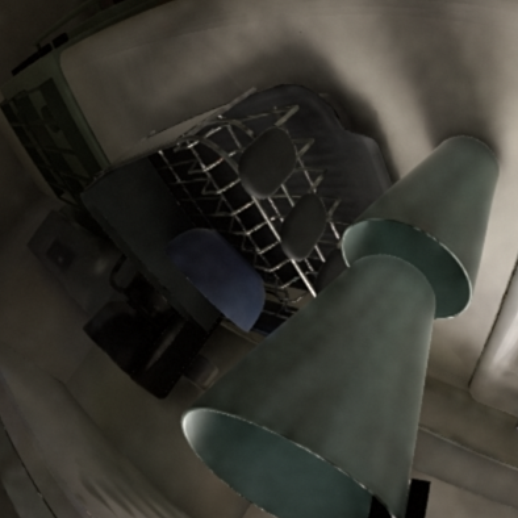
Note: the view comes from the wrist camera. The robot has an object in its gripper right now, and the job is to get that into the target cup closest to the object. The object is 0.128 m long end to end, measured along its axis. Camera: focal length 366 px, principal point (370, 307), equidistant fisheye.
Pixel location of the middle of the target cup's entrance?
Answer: (403, 273)

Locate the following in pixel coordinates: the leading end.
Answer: (388, 295)

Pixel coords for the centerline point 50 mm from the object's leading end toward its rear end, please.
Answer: (357, 351)

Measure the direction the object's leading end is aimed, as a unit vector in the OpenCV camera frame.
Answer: [0.34, -0.56, 0.75]

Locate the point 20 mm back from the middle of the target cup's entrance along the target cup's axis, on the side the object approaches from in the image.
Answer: (389, 298)

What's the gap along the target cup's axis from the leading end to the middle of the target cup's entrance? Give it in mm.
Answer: 19.3 mm

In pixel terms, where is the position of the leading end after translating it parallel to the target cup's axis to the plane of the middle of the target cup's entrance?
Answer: (402, 272)

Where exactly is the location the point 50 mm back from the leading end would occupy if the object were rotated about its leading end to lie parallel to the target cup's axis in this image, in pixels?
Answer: (345, 366)

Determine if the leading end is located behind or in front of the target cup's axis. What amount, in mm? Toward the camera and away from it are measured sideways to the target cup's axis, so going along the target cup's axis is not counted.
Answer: in front, 0.5 mm

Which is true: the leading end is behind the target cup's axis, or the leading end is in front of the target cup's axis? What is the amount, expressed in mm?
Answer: in front, 0.5 mm

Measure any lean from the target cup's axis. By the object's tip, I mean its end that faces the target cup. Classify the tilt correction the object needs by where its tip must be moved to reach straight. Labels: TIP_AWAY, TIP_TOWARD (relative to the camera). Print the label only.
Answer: TIP_TOWARD

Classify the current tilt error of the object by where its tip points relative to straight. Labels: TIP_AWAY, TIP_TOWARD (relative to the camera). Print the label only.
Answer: TIP_AWAY

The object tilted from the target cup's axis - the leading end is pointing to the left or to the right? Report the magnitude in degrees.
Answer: left, 1.2 degrees

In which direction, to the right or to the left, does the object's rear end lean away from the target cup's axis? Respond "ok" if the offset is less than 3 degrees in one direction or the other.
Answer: ok
